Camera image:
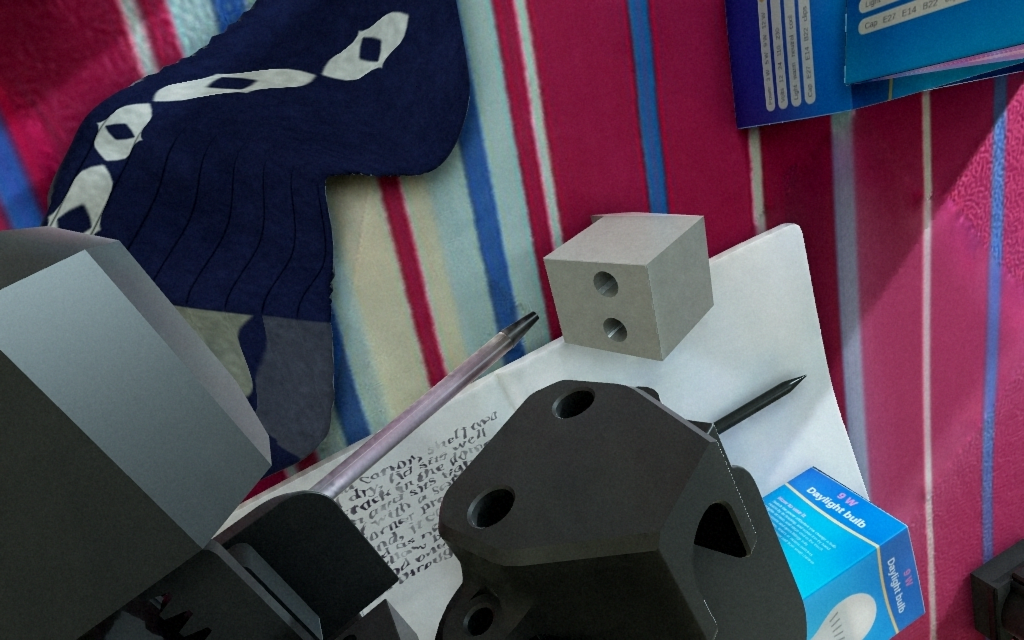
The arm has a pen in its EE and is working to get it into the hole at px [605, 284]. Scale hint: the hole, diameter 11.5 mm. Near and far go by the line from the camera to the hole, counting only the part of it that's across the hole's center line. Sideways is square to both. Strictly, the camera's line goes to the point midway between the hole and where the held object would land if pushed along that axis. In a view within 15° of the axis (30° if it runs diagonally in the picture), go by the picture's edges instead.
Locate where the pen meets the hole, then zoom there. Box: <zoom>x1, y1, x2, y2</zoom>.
<zoom>430, 220, 650, 440</zoom>
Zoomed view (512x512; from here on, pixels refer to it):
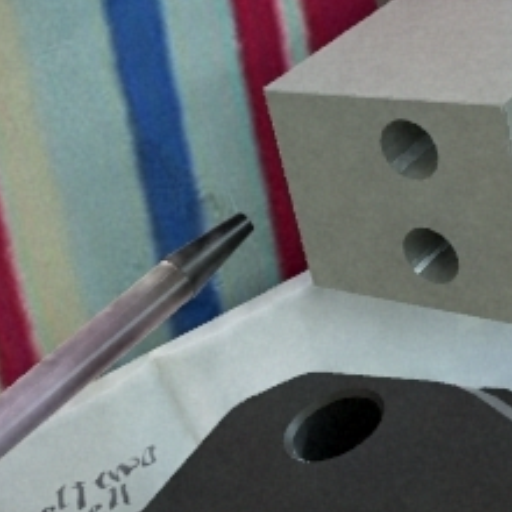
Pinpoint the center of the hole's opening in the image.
(408, 150)
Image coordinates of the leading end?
(248, 218)
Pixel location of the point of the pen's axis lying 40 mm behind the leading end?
(70, 368)
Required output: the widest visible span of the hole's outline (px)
68 px
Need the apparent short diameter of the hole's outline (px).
49 px
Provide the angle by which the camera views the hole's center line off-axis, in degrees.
44 degrees
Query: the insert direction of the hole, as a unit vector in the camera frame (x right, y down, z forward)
[0.64, -0.48, 0.59]
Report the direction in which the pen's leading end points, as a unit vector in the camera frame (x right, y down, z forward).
[0.70, -0.57, 0.42]
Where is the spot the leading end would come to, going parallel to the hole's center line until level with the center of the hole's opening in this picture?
(342, 146)
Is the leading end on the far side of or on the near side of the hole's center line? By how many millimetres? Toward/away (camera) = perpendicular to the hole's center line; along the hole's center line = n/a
Far side, 12.1 mm
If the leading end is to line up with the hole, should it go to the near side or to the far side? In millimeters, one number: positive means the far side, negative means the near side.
-12.1
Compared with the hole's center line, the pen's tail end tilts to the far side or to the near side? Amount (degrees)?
Far side, 11 degrees
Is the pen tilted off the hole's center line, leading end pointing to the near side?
Yes
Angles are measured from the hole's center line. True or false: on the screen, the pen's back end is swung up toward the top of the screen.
False
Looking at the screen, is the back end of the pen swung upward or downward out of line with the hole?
downward
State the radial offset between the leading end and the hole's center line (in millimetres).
14.4 mm
